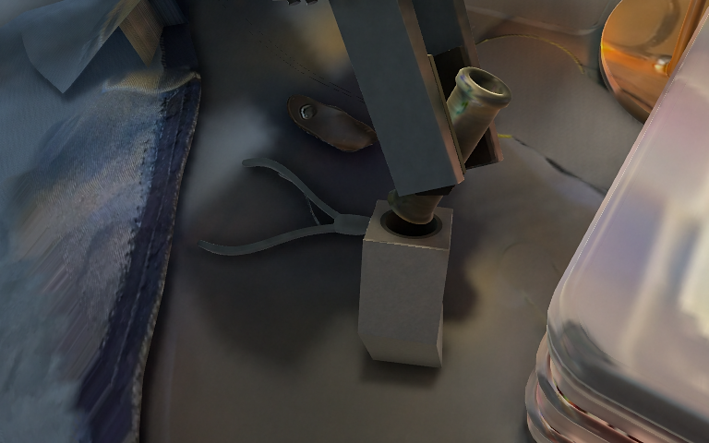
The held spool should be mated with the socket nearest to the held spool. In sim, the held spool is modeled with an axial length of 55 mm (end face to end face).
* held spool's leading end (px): (410, 205)
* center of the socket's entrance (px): (411, 222)
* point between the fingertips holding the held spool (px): (451, 175)
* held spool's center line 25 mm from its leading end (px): (440, 152)
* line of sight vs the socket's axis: 62°
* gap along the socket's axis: 8.3 mm
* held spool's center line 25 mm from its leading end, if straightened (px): (416, 142)
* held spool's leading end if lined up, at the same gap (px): (413, 203)
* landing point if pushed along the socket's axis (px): (408, 225)
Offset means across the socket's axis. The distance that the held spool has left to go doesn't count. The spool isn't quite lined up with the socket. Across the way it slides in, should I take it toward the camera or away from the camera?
away
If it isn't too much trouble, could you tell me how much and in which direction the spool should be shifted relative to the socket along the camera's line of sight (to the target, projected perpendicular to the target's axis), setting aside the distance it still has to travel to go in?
2.7 mm away from the camera
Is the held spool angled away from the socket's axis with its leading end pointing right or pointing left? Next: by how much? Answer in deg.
20° left
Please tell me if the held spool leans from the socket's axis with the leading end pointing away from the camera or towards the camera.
away
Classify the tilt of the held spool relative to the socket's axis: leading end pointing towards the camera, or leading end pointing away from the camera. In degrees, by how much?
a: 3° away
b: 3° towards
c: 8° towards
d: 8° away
d
